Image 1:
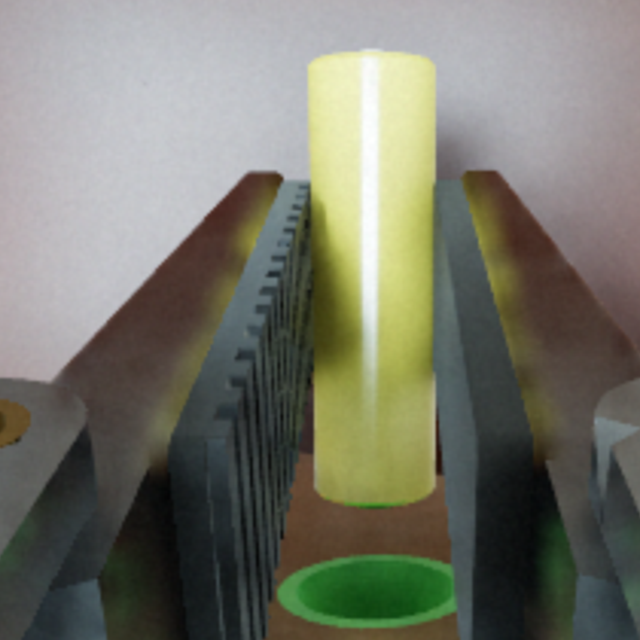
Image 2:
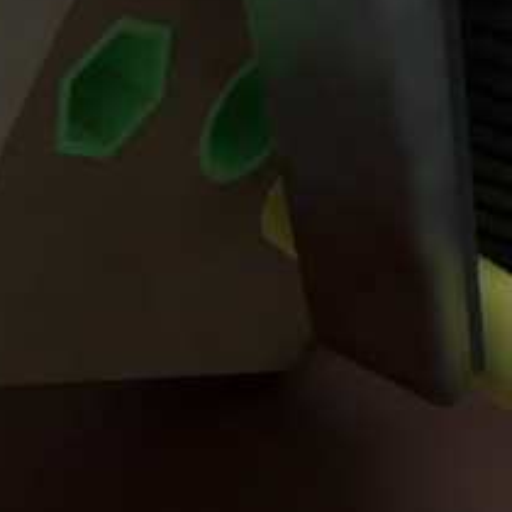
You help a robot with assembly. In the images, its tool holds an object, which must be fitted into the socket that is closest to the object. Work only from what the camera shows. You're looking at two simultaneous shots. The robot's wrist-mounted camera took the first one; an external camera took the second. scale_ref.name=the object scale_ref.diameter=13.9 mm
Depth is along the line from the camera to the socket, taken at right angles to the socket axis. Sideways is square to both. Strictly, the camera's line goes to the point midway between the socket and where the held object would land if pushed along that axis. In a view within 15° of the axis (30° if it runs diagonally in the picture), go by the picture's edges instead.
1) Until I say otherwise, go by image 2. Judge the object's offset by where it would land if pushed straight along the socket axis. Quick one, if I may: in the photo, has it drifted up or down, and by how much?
Down, 6.3 mm

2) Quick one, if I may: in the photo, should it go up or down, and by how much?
Up, 6.3 mm

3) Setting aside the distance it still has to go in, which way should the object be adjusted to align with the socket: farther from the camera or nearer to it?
Nearer
